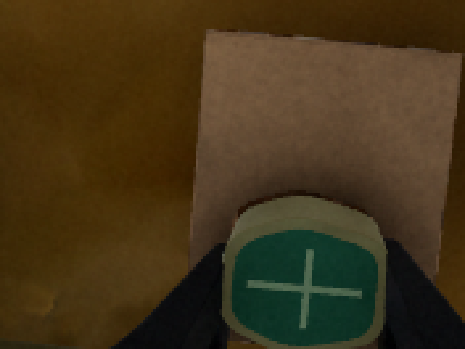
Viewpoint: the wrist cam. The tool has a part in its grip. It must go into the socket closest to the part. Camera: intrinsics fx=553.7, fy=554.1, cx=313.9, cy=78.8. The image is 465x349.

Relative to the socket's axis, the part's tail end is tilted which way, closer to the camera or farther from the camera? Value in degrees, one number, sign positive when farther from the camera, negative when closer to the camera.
-3
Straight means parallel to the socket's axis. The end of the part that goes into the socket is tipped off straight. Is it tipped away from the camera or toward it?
away
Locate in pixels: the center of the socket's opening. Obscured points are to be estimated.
(302, 249)
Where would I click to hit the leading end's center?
(305, 256)
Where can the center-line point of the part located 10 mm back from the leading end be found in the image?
(304, 275)
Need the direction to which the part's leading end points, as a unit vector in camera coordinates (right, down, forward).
[-0.01, -0.03, 1.00]
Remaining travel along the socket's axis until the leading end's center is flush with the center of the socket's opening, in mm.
4.8 mm
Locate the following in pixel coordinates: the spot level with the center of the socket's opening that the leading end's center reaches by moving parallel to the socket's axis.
(305, 246)
